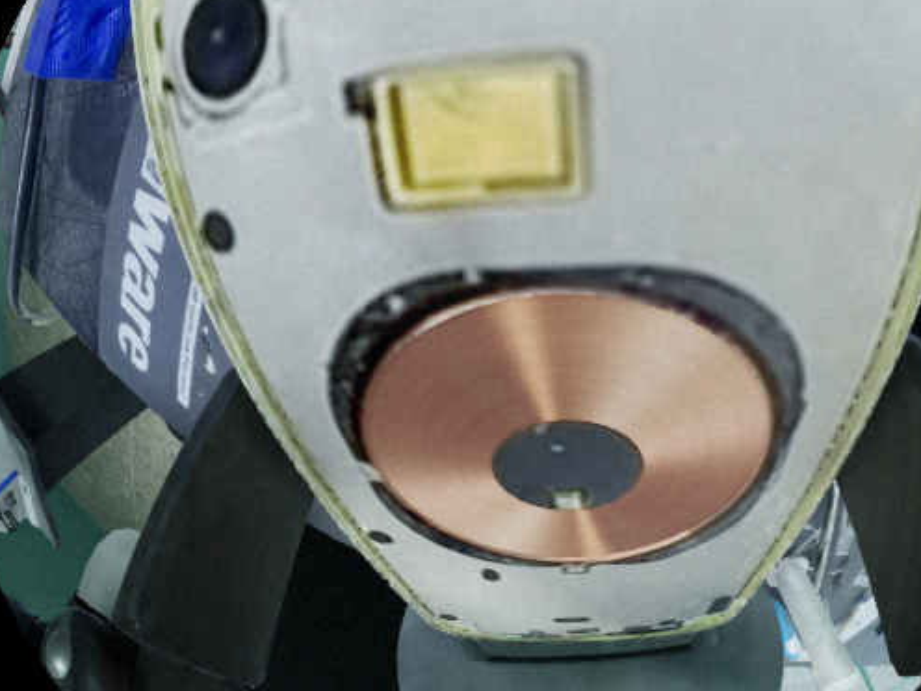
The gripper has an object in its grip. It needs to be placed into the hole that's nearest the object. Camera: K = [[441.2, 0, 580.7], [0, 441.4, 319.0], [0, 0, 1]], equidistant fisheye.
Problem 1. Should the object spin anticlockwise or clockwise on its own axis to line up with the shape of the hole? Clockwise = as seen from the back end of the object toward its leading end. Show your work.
Across its leading end, its midline runs from (464, 625) to (700, 619)
Matched to the hole, that would run from (463, 629) to (700, 616)
So it's rolled about 2° clockwise
=> anticlockwise
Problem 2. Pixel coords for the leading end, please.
(582, 629)
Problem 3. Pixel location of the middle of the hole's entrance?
(589, 646)
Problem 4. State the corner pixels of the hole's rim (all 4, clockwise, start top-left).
(461, 631), (714, 616), (720, 644), (459, 660)
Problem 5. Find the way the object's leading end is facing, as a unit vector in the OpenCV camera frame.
[0.03, 0.83, 0.56]
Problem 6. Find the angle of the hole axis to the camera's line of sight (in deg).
14 deg
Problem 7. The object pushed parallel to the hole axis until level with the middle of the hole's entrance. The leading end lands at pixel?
(584, 648)
